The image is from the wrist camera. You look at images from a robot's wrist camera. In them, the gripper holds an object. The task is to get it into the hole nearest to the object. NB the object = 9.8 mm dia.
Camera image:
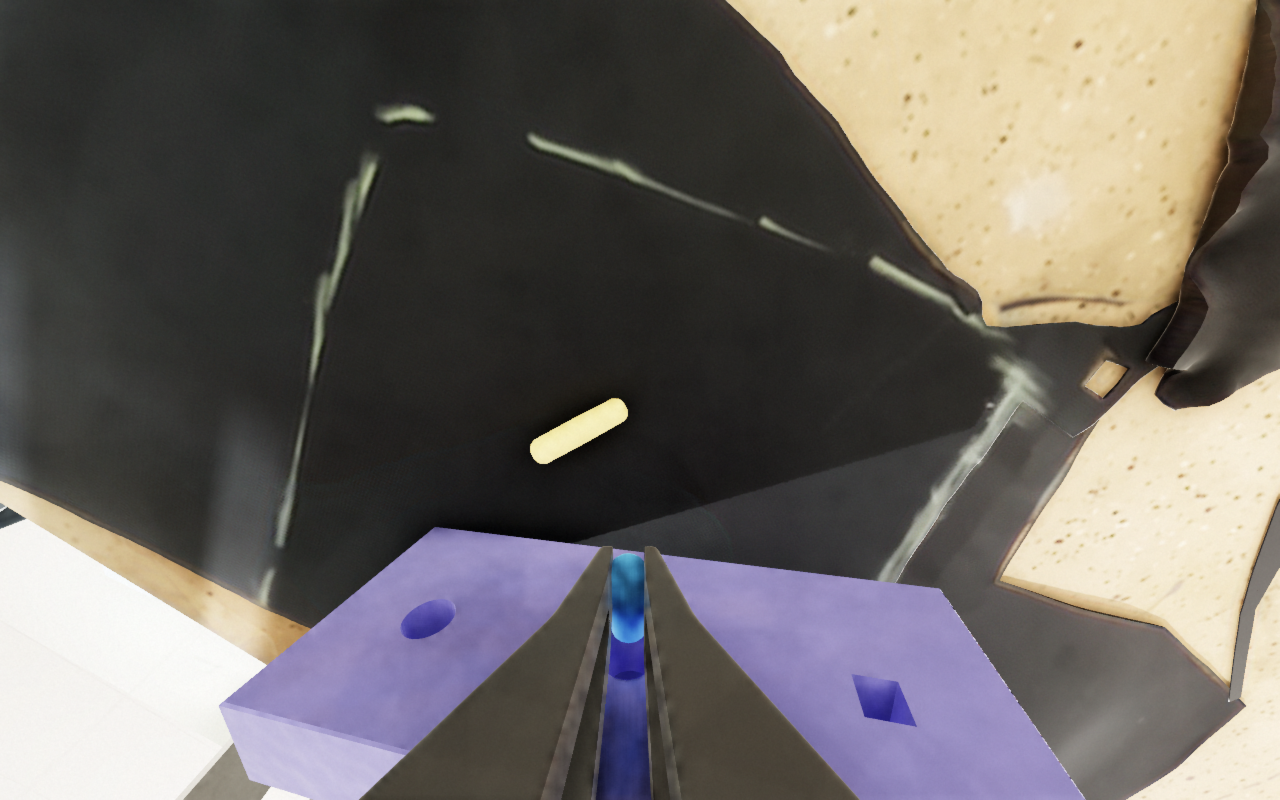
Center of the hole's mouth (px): (627, 653)
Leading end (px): (629, 629)
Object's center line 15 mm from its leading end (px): (628, 591)
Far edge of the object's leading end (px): (628, 614)
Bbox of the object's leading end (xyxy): [612, 614, 646, 646]
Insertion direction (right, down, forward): [0.02, 0.96, 0.28]
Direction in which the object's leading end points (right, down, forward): [0.01, 0.91, 0.42]
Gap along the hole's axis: 4 mm
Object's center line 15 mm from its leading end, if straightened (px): (627, 584)
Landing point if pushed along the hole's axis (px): (629, 640)
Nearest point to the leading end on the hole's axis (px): (627, 642)
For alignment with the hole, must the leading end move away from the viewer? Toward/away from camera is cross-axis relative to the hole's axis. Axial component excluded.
No
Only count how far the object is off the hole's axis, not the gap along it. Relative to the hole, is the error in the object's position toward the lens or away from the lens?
Away from the lens
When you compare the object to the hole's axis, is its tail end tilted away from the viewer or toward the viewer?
Toward
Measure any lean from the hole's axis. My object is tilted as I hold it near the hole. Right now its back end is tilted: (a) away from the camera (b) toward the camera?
b
